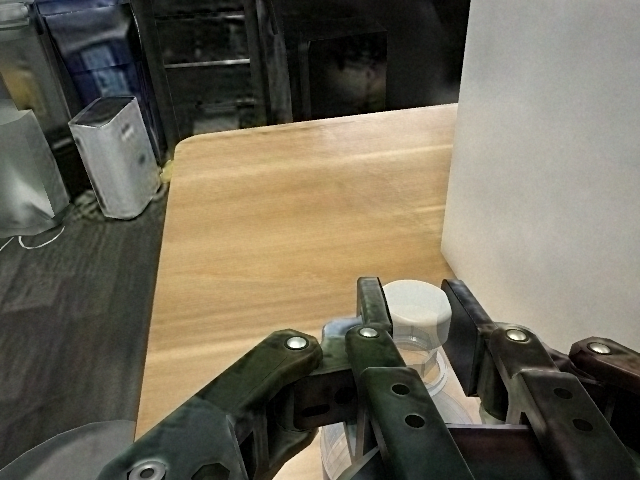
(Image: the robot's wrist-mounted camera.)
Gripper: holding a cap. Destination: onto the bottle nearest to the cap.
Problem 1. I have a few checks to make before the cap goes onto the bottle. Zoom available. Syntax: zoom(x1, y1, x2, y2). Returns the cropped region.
zoom(340, 270, 470, 400)
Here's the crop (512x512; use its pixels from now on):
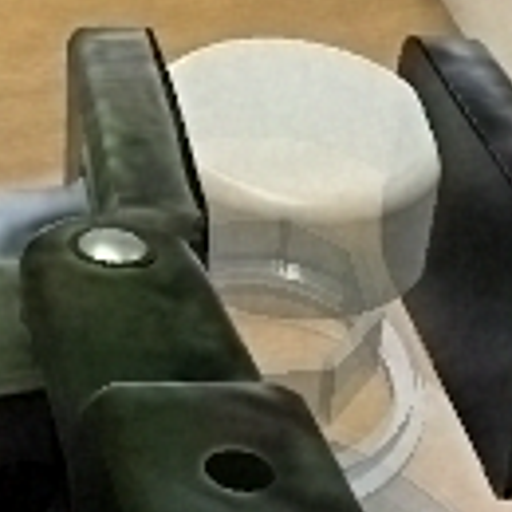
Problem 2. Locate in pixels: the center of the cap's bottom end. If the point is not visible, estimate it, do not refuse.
(278, 221)
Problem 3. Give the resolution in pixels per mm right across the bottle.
11.6
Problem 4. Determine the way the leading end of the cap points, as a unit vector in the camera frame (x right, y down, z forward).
[-0.02, 0.89, 0.46]
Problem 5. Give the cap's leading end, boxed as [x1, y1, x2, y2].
[130, 135, 430, 320]
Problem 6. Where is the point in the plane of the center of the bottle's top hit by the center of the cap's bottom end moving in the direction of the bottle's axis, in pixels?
(273, 285)
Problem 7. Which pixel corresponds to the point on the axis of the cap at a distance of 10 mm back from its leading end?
(291, 125)
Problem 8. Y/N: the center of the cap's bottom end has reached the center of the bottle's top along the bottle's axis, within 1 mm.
no
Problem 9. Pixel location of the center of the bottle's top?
(267, 287)
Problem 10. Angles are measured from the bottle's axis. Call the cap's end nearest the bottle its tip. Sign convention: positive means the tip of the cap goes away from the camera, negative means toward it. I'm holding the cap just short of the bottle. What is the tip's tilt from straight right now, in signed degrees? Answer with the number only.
-9.1
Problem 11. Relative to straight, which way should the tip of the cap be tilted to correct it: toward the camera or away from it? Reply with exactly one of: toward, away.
away
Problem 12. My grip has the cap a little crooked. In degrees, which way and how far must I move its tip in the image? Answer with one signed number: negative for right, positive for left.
-2.1°
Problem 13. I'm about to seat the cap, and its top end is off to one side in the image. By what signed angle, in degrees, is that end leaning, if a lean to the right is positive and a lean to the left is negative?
2.1°
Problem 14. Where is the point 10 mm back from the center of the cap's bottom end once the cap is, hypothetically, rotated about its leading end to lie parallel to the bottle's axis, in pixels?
(286, 136)
